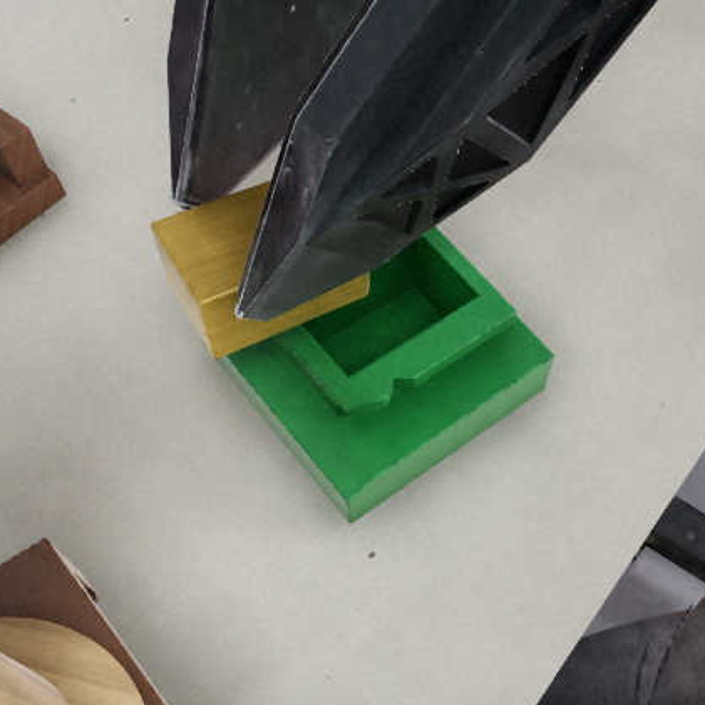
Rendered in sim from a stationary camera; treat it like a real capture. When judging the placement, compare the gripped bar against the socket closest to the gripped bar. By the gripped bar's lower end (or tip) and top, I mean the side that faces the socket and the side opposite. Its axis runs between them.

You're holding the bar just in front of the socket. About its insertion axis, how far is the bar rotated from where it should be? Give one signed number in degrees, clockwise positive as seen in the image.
+8°

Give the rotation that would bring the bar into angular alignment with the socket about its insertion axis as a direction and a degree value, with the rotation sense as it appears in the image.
anticlockwise 8 deg

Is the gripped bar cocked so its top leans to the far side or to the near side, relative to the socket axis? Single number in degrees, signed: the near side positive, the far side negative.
0

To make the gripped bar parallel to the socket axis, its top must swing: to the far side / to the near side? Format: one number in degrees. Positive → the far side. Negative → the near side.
0

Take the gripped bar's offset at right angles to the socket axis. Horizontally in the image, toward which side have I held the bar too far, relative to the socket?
The left.

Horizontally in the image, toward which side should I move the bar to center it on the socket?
The right.
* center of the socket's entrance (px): [383, 299]
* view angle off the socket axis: 36 degrees
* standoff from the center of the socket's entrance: 8.1 mm
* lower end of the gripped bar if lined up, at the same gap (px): [383, 269]
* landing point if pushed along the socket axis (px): [277, 320]
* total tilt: 2 degrees
